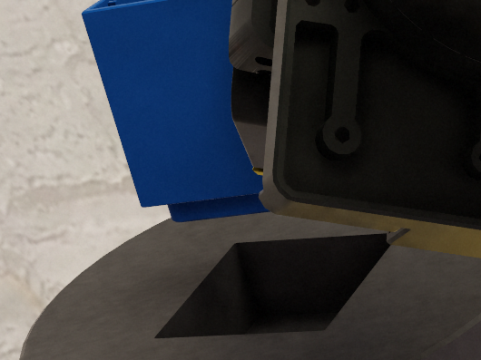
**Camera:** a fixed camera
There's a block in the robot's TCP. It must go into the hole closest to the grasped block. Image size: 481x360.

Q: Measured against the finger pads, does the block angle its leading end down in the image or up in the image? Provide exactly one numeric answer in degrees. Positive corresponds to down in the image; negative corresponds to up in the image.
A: 53

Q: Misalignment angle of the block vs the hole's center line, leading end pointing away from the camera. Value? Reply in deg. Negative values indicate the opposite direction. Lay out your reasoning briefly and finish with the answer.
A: Leading end at (258, 191)
30 mm back along its center line: (214, 39)
If it were straight, that would be at (211, 46)
The difference has a component of 7.0 px away from the camera
At about 1.87 px/mm, that's 7.0 / 1.87 = 3.7 mm
Its tail end leans asin(3.7 / 30) = 7° that way, so its leading end points toward the camera
Answer: -7

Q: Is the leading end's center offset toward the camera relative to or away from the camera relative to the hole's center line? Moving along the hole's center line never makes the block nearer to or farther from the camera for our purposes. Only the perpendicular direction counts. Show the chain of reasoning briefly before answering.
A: Leading end at (258, 191), hole at (278, 285)
Gap along the axis ≈ 18.7 mm
Pushed straight in, it lands at (287, 277)
Its miss has a component of 4.2 px away from the camera
Scale that way ≈ 2.19 px/mm
Offset = 4.2 / 2.19 = 1.9 mm
Answer: Away

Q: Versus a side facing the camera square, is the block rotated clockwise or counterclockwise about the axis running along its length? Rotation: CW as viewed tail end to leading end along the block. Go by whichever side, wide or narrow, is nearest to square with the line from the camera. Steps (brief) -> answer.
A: Across its leading end, its midline runs from (198, 198) to (320, 183)
Square to the camera, that would run from (190, 211) to (326, 170)
So it's rolled about 32° clockwise
Answer: Clockwise

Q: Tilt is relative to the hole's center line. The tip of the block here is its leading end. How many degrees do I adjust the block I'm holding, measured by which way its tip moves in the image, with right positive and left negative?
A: 2°

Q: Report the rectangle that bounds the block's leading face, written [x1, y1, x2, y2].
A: [166, 157, 350, 224]

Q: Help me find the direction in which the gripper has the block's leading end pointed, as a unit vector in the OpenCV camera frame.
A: [0.26, 0.91, 0.32]
